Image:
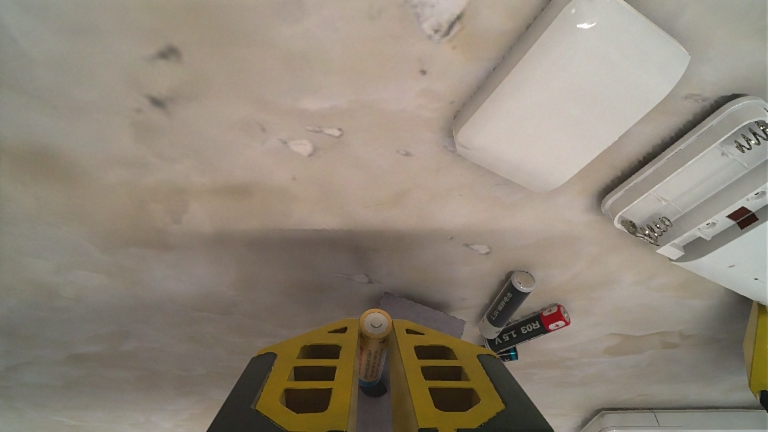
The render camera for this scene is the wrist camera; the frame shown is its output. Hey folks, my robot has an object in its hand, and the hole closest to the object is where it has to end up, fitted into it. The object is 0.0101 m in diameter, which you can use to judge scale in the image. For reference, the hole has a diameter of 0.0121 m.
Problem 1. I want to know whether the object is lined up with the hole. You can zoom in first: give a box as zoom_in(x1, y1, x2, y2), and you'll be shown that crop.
zoom_in(320, 310, 420, 410)
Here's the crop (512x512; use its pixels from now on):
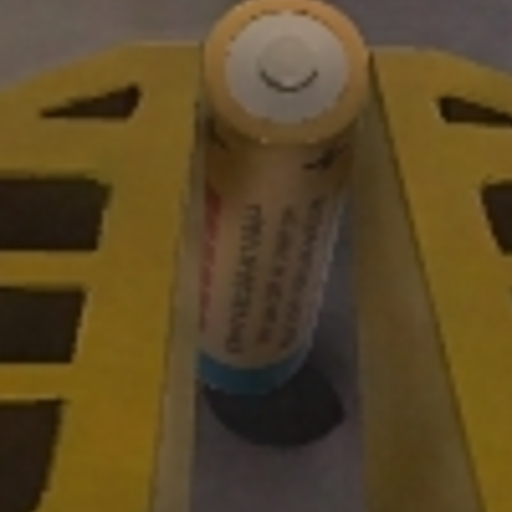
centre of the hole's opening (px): [280, 366]
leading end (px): [242, 329]
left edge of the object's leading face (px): [174, 317]
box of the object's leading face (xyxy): [173, 261, 312, 399]
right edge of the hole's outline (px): [361, 380]
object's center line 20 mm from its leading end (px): [261, 218]
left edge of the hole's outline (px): [198, 352]
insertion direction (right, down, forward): [-0.09, 0.67, 0.73]
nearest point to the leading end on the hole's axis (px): [284, 342]
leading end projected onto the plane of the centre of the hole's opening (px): [239, 353]
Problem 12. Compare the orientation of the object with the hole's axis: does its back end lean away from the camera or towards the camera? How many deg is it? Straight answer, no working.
3° towards
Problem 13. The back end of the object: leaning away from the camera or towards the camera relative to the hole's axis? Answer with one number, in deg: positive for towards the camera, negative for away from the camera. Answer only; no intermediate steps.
3
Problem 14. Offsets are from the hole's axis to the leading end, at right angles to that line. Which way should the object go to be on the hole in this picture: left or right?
right
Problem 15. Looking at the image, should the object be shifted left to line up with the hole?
No
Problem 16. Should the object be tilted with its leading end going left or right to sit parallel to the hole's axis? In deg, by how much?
1° right
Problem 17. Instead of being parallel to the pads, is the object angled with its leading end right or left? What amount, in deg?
2° left
